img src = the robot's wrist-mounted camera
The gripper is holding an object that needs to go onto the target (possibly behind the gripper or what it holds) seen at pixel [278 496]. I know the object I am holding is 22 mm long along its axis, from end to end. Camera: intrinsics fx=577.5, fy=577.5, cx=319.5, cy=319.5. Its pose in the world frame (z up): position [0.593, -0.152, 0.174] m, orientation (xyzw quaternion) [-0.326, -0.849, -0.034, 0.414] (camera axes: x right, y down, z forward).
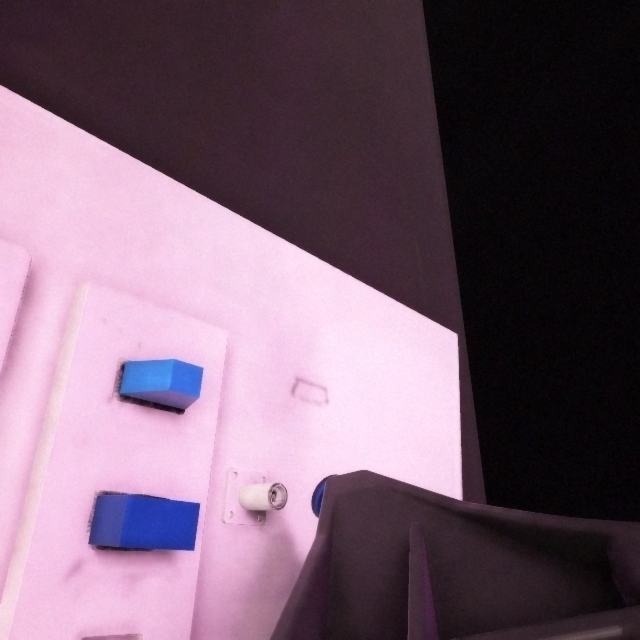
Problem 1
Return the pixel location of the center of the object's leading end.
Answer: (329, 496)

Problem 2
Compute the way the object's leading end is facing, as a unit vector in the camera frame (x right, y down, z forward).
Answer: [-0.57, -0.12, 0.81]

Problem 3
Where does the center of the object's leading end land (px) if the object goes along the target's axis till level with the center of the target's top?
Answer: (279, 497)

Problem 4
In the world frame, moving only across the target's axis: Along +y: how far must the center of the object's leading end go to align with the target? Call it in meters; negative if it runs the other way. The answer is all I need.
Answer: 0.000

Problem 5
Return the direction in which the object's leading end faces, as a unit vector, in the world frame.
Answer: [-0.37, -0.13, -0.92]

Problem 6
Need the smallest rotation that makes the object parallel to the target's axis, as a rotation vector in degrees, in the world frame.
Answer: [8, -22, 0]

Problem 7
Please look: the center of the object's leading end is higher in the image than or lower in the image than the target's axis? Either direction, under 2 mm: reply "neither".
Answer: neither

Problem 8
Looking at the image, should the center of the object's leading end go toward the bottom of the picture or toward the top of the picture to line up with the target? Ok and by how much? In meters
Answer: 0.000 m

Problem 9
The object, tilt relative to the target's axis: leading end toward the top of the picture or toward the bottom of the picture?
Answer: Up

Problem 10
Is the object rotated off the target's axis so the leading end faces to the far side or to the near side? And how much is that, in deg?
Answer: Far side, 9.4 deg
